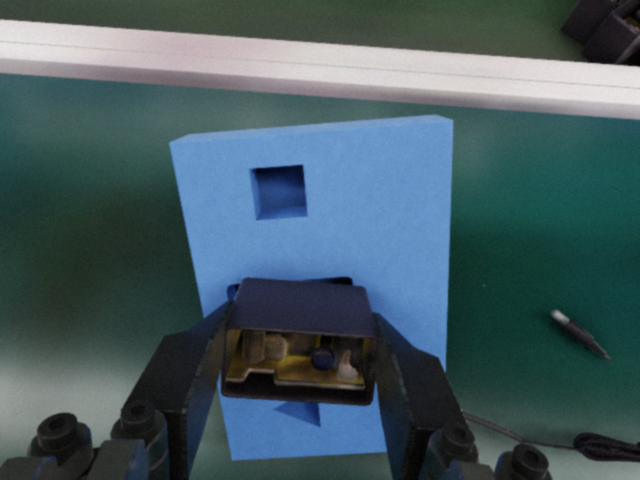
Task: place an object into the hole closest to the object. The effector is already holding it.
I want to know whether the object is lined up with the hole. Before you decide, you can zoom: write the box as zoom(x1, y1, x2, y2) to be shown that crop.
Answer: zoom(210, 240, 450, 480)
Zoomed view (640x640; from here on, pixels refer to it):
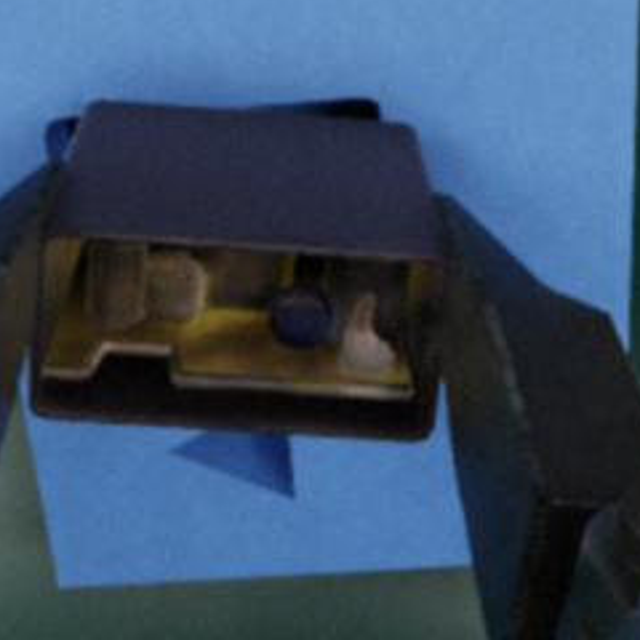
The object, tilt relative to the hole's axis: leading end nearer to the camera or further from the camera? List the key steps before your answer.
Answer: If it were straight, the object would be seen about 30° from end-on
It's seen about 26° from end-on
Its rear end leans 30 - 26 = 4° nearer to the camera, so its leading end points further from the camera
=> further
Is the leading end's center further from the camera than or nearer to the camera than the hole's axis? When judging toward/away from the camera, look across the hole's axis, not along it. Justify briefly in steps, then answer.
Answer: Leading end at (245, 187), hole at (219, 189)
Gap along the axis ≈ 2.7 mm
Pushed straight in, it lands at (246, 178)
Its miss has a component of 13.8 px nearer to the camera
Scale that way ≈ 5.72 px/mm
Offset = 13.8 / 5.72 = 2.4 mm
=> nearer
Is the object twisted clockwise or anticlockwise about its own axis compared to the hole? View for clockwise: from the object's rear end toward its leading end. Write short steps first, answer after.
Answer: Across its leading end, its midline runs from (81, 175) to (408, 199)
Matched to the hole, that would run from (82, 200) to (409, 174)
So it's rolled about 10° clockwise
=> clockwise
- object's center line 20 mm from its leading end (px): (243, 254)
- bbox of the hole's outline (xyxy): [41, 96, 390, 276]
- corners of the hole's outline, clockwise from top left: (41, 119), (381, 96), (390, 255), (68, 276)
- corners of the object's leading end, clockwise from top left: (84, 94), (419, 119), (398, 275), (78, 252)
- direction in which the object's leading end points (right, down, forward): [-0.02, -0.29, 0.96]
